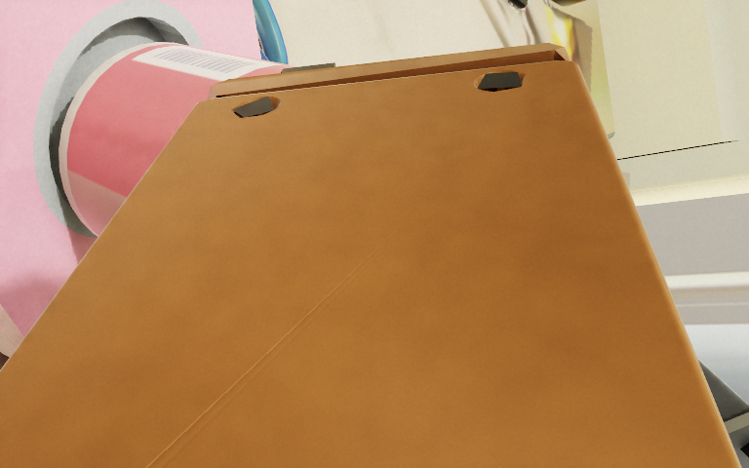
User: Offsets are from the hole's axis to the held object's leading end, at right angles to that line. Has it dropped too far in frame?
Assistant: Yes

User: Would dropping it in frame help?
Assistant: No

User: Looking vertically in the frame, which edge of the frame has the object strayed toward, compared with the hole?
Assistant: The bottom edge

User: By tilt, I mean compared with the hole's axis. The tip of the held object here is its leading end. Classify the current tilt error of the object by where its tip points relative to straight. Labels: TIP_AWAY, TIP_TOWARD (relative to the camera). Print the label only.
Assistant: TIP_AWAY

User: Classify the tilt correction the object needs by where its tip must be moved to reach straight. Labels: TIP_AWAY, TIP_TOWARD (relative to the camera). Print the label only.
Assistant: TIP_TOWARD

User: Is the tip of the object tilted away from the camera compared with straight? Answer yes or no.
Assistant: yes
